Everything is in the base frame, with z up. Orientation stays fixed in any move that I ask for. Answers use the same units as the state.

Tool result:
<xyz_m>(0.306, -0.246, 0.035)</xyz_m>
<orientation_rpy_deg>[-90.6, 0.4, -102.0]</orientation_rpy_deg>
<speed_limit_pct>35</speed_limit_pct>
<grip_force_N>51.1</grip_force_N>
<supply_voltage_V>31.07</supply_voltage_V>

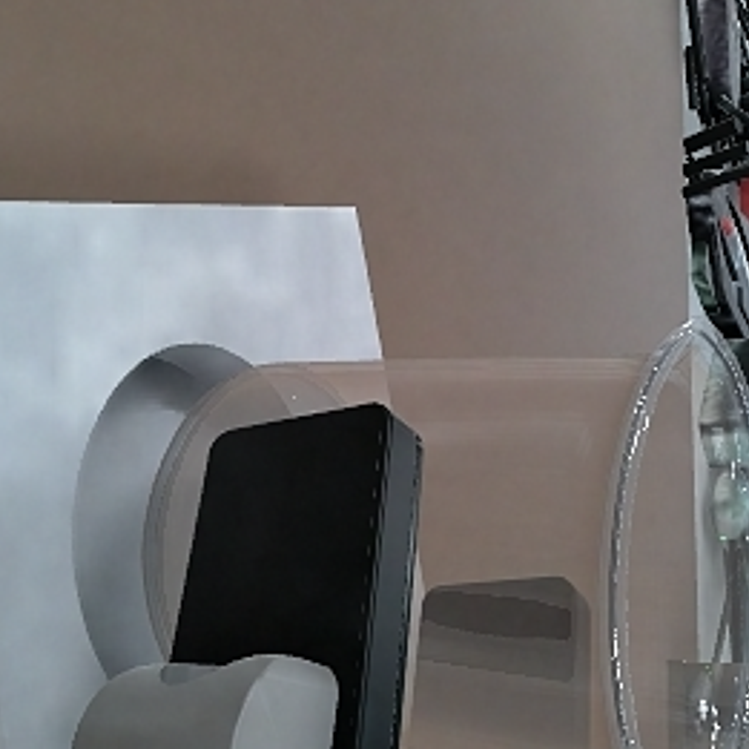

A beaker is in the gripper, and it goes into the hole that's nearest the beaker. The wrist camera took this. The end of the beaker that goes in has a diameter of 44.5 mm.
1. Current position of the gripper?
(0.306, -0.246, 0.035)
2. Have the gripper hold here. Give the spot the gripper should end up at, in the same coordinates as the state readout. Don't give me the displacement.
(0.306, -0.246, 0.035)
